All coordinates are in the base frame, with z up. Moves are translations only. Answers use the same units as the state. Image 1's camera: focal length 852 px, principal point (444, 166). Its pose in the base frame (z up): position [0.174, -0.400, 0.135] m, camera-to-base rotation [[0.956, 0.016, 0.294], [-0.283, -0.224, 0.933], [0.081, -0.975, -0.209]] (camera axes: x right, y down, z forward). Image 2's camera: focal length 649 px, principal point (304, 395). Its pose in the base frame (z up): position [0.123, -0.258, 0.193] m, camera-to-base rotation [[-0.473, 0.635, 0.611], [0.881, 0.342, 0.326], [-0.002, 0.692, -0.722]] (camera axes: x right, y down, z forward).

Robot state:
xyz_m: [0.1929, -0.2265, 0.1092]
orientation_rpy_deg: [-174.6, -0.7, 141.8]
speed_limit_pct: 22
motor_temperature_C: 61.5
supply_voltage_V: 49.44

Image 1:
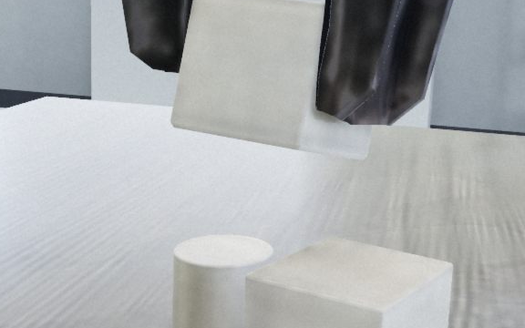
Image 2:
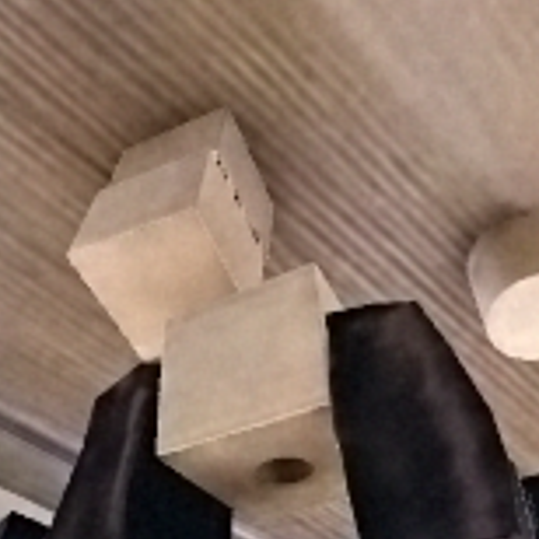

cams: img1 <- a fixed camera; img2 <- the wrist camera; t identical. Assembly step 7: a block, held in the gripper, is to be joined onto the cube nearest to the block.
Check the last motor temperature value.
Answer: 61.5 C

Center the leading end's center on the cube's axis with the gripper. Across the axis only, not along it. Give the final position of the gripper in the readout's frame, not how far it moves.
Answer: [0.2072, -0.2456, 0.1092]
